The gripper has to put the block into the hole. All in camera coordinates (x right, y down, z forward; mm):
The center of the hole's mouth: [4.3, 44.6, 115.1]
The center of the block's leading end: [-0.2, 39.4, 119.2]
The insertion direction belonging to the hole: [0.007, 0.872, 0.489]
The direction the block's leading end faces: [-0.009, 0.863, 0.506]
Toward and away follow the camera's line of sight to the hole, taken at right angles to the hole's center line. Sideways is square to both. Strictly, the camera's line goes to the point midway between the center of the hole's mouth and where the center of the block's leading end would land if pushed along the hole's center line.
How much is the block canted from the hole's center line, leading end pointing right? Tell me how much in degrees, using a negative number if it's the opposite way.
-1

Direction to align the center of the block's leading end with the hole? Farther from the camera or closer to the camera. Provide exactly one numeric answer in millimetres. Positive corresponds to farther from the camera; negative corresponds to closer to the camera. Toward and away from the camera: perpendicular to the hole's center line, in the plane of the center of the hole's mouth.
-6.0

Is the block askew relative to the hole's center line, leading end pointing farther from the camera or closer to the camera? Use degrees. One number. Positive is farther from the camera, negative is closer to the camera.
+1

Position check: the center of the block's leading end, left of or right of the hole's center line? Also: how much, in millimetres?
4.6 mm left
